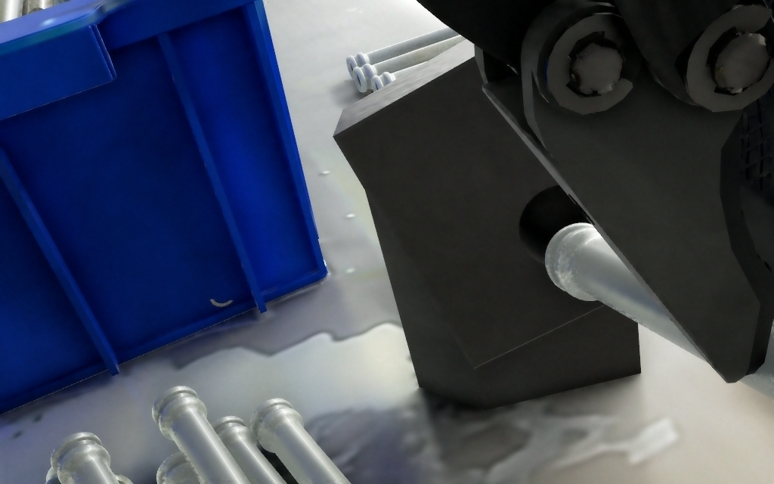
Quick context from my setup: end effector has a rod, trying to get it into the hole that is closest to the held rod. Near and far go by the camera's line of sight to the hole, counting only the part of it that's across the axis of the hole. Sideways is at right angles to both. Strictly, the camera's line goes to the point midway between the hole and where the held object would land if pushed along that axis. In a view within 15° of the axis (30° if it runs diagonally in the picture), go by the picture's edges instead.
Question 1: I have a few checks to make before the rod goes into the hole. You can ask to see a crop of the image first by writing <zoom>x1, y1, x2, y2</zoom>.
<zoom>430, 100, 690, 360</zoom>
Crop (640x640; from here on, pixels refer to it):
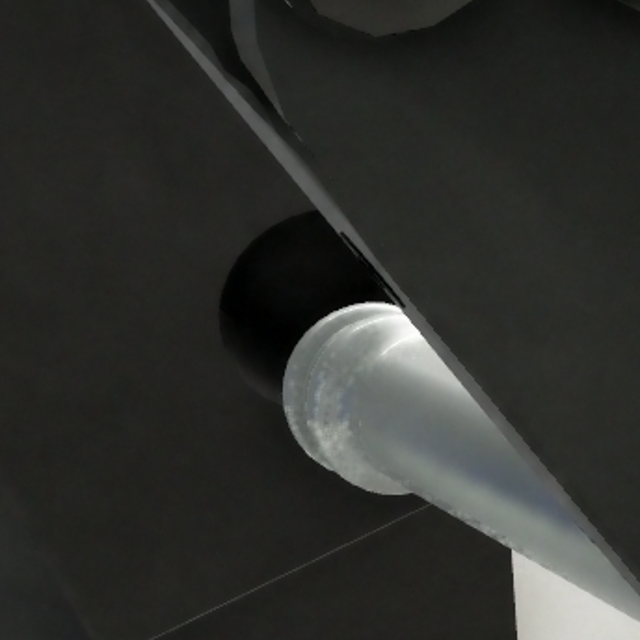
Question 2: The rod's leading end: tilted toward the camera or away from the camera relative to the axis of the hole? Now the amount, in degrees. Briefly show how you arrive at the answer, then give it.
Leading end at [361, 386]
20 mm back along its center line: [459, 432]
If it were straight, that would be at [414, 483]
The difference has a component of 20.6 px toward the camera
At about 12.1 px/mm, that's 20.6 / 12.1 = 1.7 mm
Its back end leans asin(1.7 / 20) = 5° that way, so its leading end points away from the camera
Final answer: 5° away
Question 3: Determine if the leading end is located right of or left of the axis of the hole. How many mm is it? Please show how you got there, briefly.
Leading end at [361, 386], hole at [326, 312]
Gap along the axis ≈ 18.8 mm
Pushed straight in, it lands at [322, 313]
Its miss has a component of 4.8 px left
Scale that way ≈ 10.93 px/mm
Offset = 4.8 / 10.93 = 0.4 mm
Final answer: 0.4 mm left
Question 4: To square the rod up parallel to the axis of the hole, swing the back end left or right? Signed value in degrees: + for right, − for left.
-14
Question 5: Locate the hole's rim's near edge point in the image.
[277, 222]
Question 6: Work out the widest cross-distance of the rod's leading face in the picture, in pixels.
176
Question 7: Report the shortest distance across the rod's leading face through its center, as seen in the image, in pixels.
163
